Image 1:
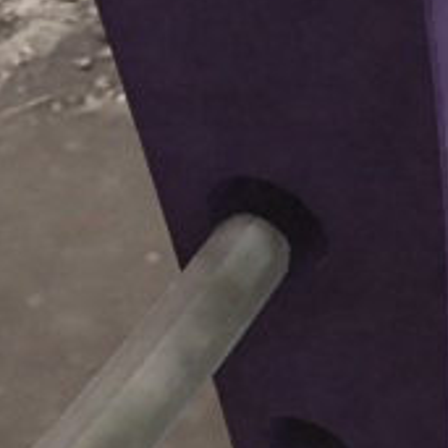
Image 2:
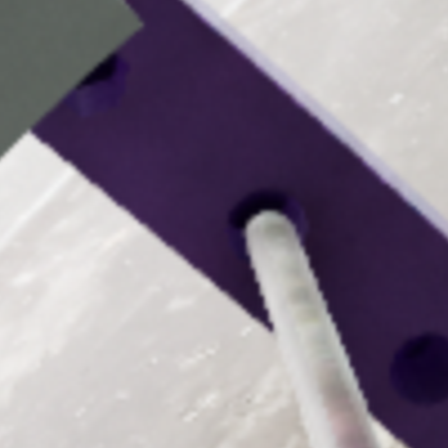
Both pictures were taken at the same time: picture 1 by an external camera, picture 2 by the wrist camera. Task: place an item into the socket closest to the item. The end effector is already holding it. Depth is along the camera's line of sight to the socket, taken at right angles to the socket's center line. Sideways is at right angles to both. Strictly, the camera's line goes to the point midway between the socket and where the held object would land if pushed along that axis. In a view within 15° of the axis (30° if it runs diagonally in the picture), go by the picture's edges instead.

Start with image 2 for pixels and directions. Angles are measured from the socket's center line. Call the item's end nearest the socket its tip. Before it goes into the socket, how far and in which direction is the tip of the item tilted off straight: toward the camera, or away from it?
4° toward the camera
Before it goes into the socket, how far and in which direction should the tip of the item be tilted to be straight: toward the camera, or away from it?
4° away from the camera
